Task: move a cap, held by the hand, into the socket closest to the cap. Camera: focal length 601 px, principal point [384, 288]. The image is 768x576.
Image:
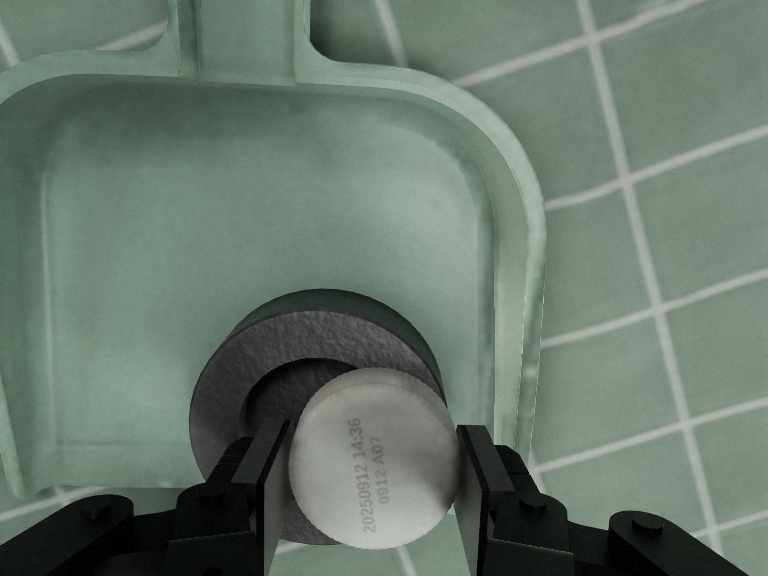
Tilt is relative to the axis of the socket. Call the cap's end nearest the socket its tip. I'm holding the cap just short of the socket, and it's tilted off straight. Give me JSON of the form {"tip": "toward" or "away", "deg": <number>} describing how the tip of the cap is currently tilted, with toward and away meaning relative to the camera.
{"tip": "away", "deg": 6}
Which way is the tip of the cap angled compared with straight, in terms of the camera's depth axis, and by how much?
Away from the camera, 6°
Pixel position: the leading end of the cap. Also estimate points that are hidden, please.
[376, 444]
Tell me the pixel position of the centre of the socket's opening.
[319, 434]
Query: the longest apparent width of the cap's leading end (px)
161 px
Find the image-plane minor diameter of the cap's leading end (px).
152 px
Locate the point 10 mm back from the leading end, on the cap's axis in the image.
[375, 461]
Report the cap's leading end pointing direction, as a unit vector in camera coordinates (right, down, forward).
[0.01, -0.15, 0.99]
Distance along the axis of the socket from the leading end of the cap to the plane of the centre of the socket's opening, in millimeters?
3 mm
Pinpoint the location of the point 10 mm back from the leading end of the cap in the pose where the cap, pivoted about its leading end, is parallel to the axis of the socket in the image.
[375, 465]
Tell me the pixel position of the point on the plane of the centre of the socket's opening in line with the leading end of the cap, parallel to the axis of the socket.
[376, 438]
